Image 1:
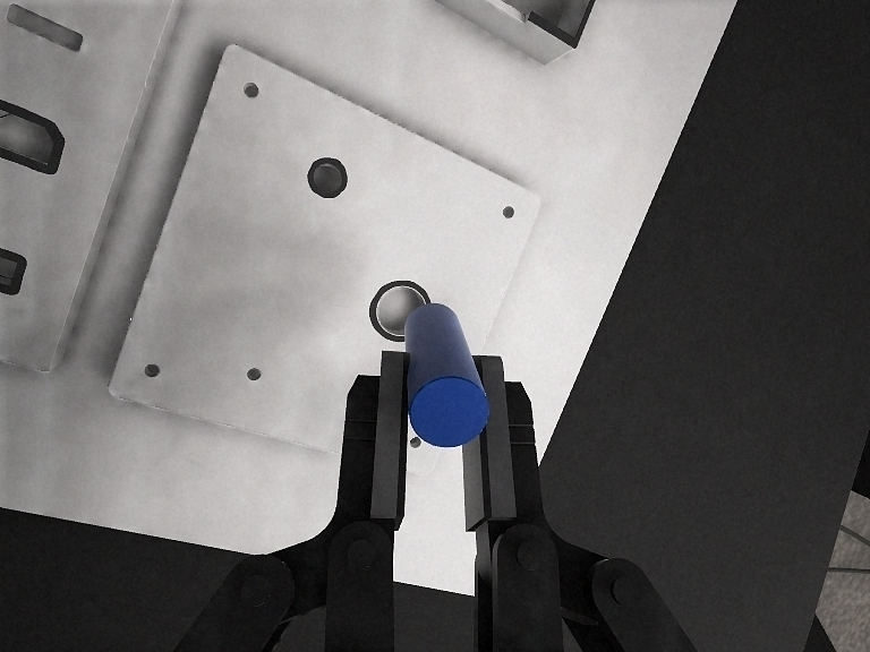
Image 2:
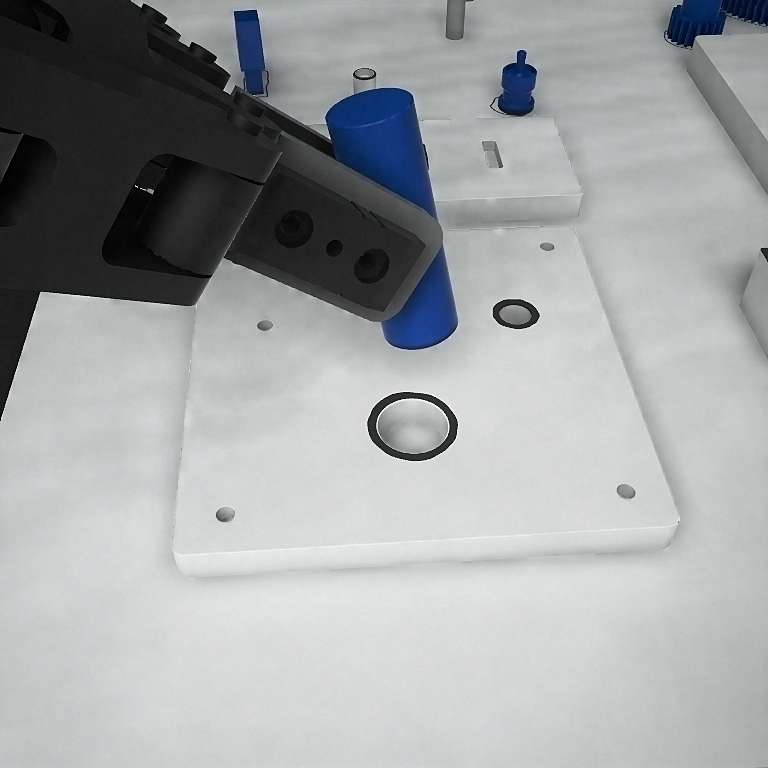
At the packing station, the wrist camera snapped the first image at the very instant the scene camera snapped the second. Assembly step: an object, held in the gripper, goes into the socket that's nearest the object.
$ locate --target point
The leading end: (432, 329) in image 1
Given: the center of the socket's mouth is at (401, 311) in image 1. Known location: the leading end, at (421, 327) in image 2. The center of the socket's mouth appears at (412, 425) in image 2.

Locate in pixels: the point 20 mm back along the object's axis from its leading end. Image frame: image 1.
(437, 356)
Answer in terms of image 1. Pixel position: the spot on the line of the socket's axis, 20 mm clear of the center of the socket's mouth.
(415, 322)
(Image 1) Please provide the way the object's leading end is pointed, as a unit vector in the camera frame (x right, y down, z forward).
[-0.07, -0.33, 0.94]
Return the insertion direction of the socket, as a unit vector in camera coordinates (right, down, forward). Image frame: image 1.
[-0.27, -0.19, 0.94]
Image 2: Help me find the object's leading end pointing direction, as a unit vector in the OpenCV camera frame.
[0.21, 0.76, 0.62]
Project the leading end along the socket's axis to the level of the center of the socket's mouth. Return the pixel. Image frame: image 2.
(416, 430)
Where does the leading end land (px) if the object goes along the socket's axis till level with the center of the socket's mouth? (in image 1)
(407, 310)
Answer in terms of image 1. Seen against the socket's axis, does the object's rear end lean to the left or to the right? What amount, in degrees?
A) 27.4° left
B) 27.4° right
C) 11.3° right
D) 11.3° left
D
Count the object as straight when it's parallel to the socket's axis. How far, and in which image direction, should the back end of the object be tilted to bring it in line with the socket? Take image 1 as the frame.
11.3° to the right
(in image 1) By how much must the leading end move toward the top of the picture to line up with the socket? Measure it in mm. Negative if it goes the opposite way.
0
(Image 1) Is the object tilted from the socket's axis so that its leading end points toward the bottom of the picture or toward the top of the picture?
up
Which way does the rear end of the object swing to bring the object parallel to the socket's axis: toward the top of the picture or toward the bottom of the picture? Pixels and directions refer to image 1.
up
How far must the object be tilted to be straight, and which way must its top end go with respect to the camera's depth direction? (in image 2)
5.9 degrees, top end toward the camera
